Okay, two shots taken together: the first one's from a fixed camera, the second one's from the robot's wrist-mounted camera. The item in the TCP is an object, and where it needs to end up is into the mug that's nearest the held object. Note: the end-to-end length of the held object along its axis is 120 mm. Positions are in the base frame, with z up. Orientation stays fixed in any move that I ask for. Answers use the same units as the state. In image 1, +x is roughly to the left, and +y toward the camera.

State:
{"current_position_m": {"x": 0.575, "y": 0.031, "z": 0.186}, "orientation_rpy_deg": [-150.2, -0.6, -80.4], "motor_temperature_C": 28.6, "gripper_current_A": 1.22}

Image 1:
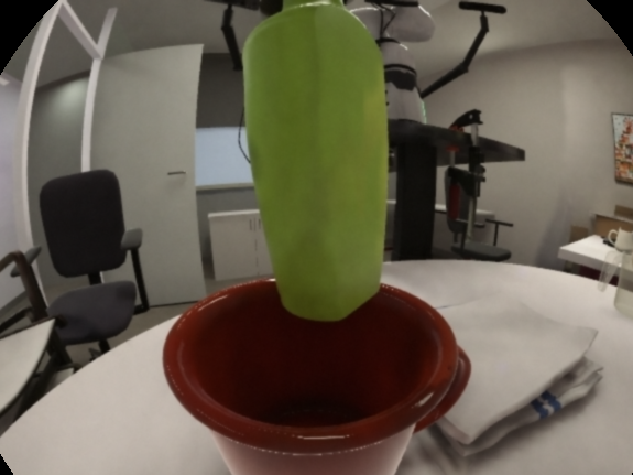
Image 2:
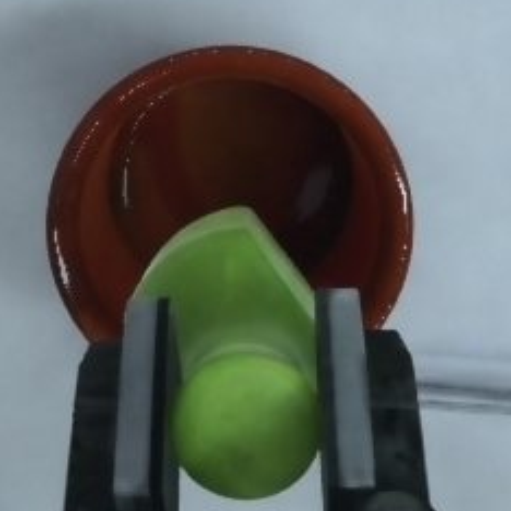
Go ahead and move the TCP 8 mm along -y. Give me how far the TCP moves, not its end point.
{"x": 0.000, "y": -0.008, "z": 0.000}
